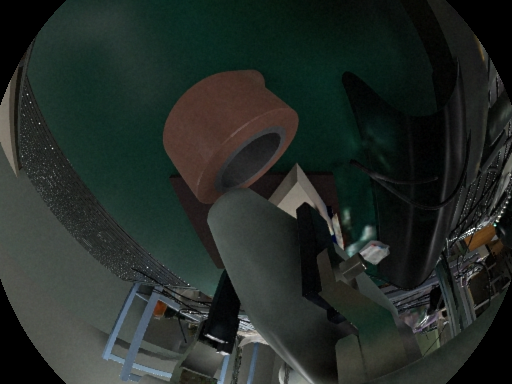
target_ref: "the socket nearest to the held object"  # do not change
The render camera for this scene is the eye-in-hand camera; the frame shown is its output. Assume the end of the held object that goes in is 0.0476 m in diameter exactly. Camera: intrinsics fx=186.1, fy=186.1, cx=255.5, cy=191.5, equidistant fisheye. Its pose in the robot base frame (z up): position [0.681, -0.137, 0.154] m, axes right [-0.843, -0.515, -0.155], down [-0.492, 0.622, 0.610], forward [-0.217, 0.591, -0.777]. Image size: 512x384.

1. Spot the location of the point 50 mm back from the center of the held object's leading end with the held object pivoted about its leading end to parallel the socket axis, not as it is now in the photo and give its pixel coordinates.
[273, 259]

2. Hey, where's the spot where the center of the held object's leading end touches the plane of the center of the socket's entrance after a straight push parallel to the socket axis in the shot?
[218, 191]

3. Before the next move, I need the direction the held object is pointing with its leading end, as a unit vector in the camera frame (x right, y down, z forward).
[-0.63, -0.75, 0.22]

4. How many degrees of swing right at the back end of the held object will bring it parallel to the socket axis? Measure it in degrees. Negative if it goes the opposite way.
+1

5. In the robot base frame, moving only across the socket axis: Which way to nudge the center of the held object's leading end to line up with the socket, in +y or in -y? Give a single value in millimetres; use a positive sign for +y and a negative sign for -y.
-22.8

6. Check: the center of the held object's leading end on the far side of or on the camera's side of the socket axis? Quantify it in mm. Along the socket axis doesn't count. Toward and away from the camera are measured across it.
0.0 mm

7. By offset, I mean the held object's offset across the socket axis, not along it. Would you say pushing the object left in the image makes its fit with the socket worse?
Yes

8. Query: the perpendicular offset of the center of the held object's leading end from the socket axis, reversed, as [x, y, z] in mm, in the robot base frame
[-9.7, -22.8, -15.8]

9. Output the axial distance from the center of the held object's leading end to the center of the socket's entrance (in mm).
5.5 mm

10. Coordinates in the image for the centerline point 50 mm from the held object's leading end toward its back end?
[272, 259]

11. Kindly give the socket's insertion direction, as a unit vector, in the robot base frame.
[0.85, 0.00, -0.52]

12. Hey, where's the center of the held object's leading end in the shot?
[222, 197]

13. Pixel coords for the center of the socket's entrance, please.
[252, 161]

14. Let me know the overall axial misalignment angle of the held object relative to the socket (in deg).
1°
